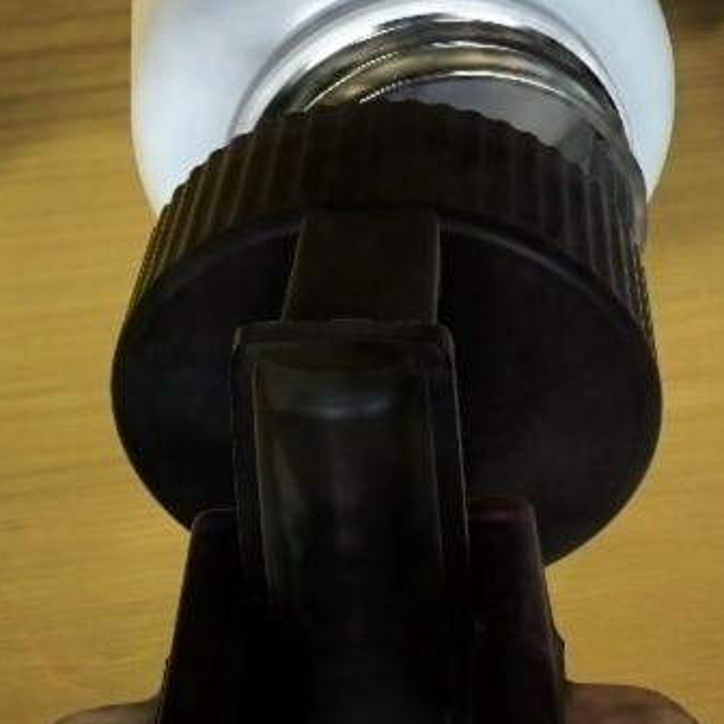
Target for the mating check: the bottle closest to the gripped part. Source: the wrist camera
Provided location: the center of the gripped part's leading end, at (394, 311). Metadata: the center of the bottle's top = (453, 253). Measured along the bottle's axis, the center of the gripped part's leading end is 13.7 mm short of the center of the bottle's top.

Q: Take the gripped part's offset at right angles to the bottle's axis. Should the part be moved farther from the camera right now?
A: Yes
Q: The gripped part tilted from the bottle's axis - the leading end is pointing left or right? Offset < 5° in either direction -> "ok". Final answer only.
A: Right
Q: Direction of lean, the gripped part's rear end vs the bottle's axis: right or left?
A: Left
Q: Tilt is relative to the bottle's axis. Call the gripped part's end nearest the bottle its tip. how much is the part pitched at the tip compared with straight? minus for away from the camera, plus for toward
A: +2°
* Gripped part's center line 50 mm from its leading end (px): (373, 610)
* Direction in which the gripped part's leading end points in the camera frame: [0.02, -0.66, 0.75]
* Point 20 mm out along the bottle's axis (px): (479, 334)
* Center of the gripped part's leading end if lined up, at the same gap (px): (471, 307)
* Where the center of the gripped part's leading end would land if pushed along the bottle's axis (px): (381, 256)
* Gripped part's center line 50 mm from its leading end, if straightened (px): (459, 580)
